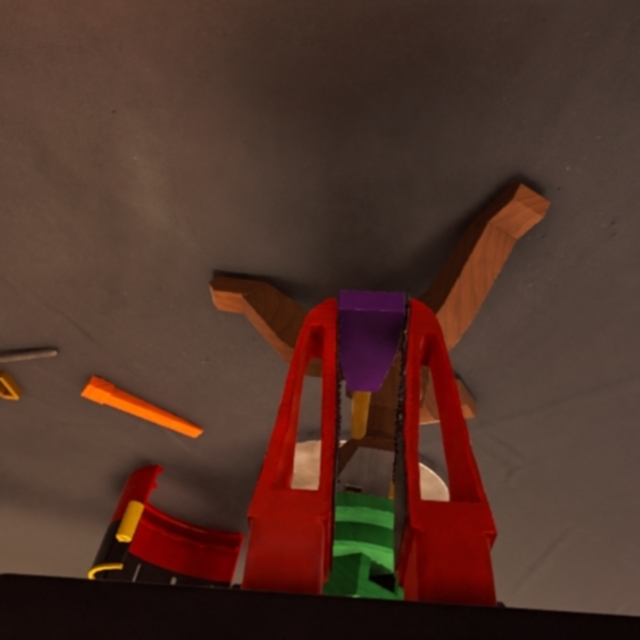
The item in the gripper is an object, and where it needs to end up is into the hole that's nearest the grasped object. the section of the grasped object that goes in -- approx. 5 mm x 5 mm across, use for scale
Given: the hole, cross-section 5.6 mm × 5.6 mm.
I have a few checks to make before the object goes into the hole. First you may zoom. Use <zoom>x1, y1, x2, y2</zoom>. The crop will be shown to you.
<zoom>300, 360, 490, 550</zoom>
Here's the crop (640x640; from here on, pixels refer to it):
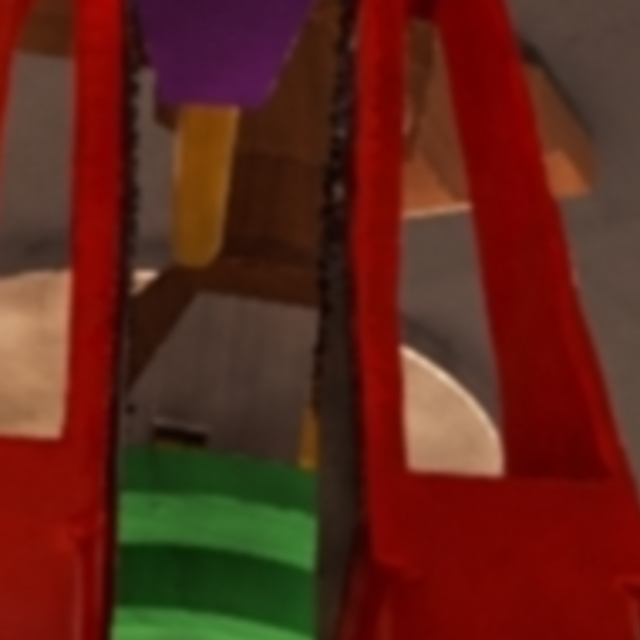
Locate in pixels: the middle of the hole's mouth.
(178, 451)
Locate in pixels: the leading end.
(193, 246)
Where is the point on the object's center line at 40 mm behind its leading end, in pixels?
(215, 42)
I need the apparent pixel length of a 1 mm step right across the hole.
9.1
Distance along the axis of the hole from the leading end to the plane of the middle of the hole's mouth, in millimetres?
31 mm
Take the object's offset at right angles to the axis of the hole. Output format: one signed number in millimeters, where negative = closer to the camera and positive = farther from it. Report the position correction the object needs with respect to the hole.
-8
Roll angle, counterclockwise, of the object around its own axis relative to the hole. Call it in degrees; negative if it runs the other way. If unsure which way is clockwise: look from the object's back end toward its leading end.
7
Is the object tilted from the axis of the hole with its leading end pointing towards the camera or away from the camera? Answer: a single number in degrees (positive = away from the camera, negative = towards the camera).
4
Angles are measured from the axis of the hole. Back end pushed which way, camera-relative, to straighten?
Away from the camera.
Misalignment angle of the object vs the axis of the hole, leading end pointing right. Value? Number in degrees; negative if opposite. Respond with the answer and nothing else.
-1
